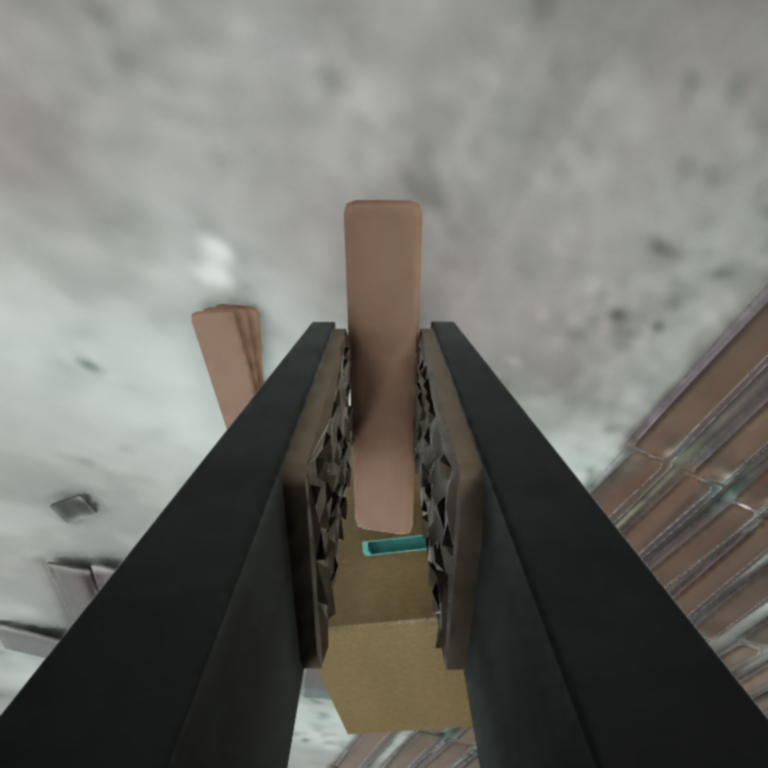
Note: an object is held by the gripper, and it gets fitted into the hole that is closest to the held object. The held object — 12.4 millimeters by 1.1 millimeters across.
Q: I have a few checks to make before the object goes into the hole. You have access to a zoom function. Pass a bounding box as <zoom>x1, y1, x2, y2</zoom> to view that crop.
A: <zoom>220, 340, 550, 670</zoom>
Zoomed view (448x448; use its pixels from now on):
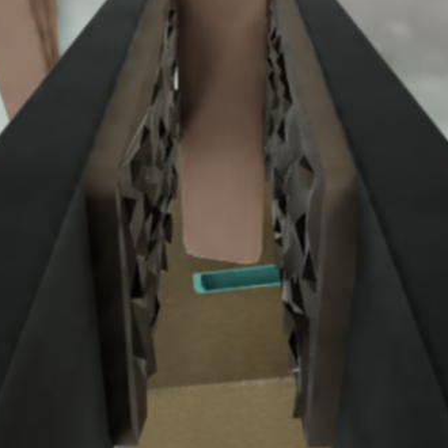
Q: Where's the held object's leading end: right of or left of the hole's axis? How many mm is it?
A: 2.5 mm left
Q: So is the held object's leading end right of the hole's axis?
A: No
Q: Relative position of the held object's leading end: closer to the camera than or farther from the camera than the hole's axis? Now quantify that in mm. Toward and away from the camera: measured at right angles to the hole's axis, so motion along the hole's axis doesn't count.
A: 4.5 mm closer
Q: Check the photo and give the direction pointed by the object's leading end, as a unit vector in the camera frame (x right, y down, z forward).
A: [0.00, 0.91, 0.42]
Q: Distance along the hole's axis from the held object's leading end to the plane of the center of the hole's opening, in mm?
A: 10.3 mm
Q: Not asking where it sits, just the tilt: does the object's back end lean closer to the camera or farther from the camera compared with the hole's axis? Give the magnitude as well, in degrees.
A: 3° farther
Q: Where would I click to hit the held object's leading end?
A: [221, 260]
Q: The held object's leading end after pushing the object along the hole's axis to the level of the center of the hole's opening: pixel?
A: [233, 303]
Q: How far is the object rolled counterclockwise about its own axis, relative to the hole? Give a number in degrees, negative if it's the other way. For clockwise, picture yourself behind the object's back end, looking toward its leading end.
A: -9
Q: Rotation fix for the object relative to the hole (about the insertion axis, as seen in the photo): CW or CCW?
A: CCW
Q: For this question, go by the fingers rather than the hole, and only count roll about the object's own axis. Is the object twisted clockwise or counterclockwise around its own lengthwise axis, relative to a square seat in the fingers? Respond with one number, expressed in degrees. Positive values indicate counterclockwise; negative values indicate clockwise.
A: -11
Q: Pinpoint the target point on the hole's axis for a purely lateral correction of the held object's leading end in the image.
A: [231, 235]
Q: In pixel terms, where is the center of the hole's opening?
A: [242, 278]
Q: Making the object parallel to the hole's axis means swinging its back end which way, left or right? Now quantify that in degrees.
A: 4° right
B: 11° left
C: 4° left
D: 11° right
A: B
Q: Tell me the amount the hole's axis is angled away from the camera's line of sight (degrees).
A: 41
